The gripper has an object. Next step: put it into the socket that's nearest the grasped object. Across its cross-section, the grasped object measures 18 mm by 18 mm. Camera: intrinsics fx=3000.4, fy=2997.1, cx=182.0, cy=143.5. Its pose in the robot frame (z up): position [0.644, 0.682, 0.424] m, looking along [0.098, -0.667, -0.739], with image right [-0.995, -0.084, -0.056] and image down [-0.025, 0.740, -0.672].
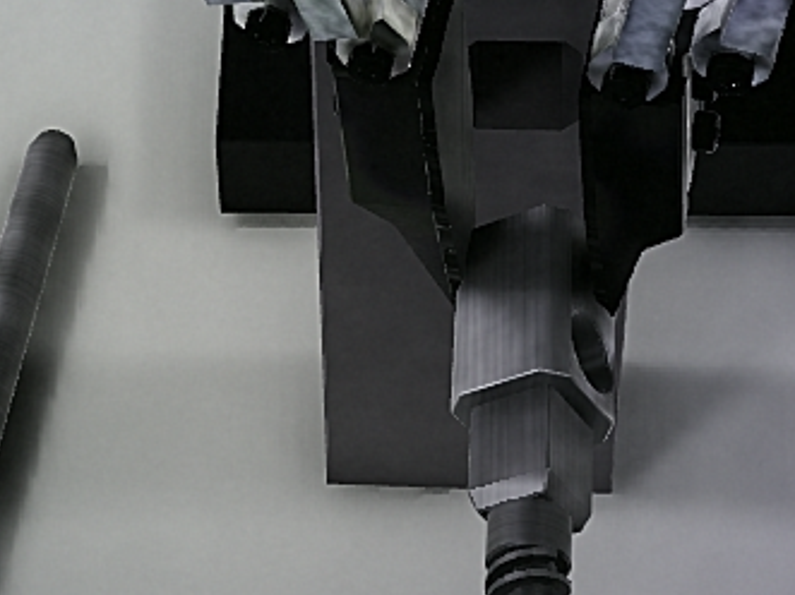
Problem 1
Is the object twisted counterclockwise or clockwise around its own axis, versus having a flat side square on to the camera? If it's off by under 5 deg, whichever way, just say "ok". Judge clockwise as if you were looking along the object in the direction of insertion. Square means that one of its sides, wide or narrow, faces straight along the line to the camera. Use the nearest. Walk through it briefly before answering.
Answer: Across its leading end, its midline runs from [479, 272] to [593, 233]
Square to the camera, that would run from [471, 251] to [601, 255]
So it's rolled about 30° counterclockwise
Final answer: counterclockwise
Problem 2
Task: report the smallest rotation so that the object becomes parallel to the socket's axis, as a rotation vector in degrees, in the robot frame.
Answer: [0, 0, 1]
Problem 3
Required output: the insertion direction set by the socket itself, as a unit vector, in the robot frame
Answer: [0.00, -1.00, 0.00]
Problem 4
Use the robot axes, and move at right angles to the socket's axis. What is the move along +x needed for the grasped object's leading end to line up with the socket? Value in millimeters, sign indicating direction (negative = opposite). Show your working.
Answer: Move right ≈ -2.5 mm, along [-1.00, 0.00, 0.02]
Move to the far side ≈ 0.0 mm, along [-0.02, 0.00, -1.00]
x: -2.5 × -1.0 + 0.0 × -0.02 = 2.5 mm
Final answer: 2.5
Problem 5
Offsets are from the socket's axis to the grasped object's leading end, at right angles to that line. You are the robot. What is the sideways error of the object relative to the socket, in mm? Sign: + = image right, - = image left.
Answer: +2.5 mm
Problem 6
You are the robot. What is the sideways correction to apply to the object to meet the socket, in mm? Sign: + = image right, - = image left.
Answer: -2.5 mm
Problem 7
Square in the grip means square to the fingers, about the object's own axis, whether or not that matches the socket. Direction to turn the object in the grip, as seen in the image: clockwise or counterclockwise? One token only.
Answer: clockwise
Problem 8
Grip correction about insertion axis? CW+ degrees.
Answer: +27°
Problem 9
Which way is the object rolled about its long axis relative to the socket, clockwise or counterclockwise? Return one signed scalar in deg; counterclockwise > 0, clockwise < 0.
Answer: 31
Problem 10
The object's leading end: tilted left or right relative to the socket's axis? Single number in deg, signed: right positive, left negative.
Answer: 1
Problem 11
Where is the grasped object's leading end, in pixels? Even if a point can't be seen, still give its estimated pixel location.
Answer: [536, 253]
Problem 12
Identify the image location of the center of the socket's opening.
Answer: [520, 86]
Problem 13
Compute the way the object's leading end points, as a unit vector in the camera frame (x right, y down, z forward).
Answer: [0.10, -0.74, 0.66]
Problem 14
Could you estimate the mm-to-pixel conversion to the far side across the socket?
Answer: 4.7
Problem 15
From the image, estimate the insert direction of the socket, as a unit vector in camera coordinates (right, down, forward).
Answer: [0.08, -0.74, 0.67]
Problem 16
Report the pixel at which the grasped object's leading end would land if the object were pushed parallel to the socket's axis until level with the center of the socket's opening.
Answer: [537, 86]
